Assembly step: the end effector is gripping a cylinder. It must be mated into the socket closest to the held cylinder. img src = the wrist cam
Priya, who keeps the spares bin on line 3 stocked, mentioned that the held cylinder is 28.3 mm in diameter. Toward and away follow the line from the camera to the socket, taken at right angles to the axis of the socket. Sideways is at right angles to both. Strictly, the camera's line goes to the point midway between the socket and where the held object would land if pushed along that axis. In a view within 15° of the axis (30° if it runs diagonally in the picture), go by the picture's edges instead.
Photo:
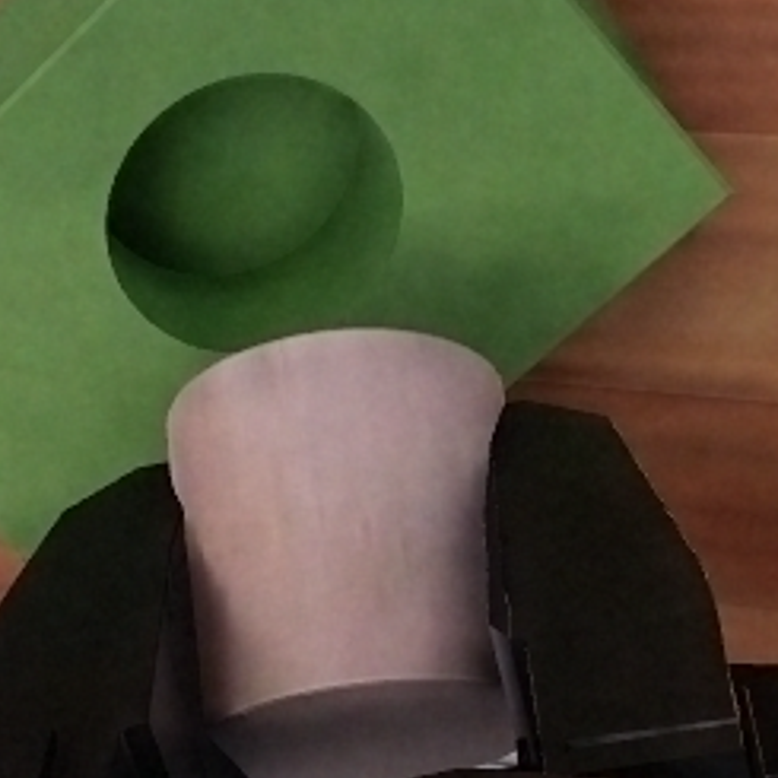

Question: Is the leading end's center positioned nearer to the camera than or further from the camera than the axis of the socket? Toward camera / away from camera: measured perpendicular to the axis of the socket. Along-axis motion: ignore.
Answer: Further
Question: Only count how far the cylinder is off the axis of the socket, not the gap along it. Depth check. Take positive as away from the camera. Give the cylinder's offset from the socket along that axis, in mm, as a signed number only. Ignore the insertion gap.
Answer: +2
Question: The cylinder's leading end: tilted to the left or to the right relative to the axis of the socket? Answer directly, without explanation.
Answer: Right
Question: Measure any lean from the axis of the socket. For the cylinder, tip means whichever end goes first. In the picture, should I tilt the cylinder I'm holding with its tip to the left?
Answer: Yes
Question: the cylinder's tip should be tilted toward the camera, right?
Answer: no
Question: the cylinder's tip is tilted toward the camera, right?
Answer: yes
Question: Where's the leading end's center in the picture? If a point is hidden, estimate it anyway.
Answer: (334, 408)
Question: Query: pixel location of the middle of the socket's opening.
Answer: (256, 219)
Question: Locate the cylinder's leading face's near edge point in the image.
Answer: (269, 337)
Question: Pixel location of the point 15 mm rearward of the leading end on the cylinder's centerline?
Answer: (352, 572)
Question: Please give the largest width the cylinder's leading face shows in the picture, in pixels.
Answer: 337 px
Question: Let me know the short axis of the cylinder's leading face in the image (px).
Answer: 150 px
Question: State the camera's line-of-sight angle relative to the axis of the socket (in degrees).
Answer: 28°
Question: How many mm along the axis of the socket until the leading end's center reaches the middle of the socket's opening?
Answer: 32 mm
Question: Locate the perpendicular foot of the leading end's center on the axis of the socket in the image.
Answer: (334, 381)
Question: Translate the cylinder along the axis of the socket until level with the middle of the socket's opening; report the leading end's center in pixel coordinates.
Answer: (256, 243)
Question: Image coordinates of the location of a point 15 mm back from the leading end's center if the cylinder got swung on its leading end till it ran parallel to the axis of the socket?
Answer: (379, 503)
